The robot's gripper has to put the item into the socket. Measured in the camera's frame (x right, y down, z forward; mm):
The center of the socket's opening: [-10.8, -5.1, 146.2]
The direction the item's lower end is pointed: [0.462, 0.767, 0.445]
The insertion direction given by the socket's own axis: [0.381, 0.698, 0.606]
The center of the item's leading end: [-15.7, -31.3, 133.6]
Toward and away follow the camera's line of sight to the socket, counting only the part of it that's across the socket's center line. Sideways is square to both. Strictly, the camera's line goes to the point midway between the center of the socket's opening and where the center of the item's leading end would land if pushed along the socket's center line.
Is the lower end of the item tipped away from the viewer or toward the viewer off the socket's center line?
Toward

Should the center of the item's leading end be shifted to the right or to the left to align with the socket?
Left

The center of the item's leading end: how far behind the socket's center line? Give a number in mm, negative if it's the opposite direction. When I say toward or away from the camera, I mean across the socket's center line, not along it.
5.1

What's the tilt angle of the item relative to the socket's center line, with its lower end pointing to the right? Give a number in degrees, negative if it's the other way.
1.9
